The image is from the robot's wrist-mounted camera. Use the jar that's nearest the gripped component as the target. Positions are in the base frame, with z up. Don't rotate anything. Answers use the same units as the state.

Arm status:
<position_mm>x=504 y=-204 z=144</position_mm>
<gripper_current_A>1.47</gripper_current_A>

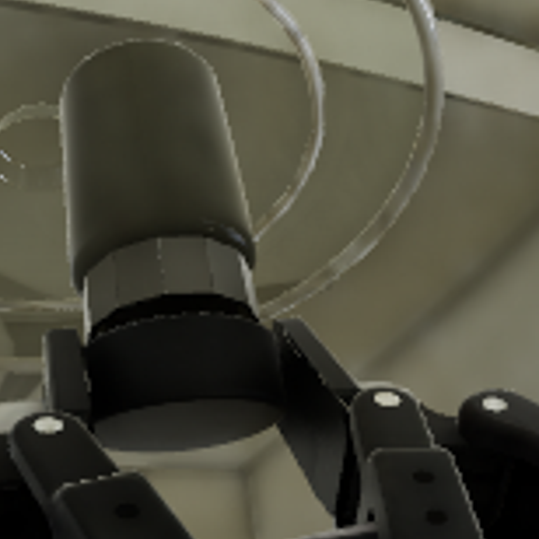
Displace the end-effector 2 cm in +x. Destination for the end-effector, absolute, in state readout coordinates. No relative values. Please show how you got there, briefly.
Now at x=504 y=-204 z=144
Move by x=20 y=0 z=0
x: 504 + 20 = 524
y: -204 + 0 = -204
z: 144 + 0 = 144
Answer: x=524 y=-204 z=144
